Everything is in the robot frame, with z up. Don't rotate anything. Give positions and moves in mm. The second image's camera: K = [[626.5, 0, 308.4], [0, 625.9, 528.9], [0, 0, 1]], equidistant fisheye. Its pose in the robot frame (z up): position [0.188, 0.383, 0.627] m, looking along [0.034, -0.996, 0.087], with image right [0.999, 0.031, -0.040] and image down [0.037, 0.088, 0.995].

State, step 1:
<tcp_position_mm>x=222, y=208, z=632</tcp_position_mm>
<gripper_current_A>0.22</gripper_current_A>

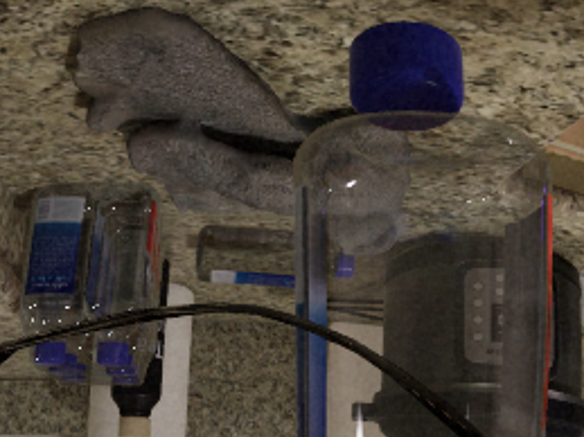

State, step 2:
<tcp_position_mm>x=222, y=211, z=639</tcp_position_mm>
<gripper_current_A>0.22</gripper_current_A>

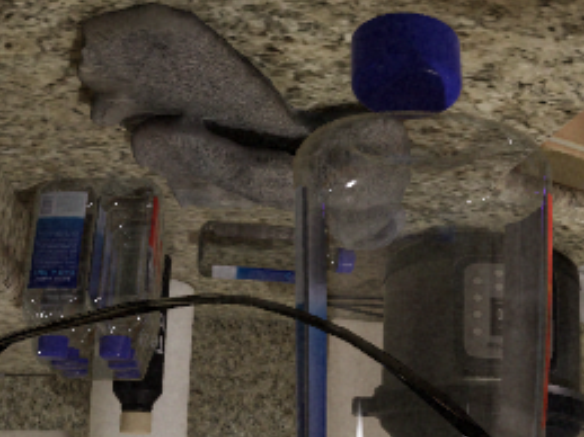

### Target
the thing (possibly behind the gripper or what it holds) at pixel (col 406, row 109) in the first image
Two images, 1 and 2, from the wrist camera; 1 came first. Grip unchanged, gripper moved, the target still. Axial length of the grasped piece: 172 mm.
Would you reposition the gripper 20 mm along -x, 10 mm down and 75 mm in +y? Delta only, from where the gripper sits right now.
x=-20, y=75, z=-10
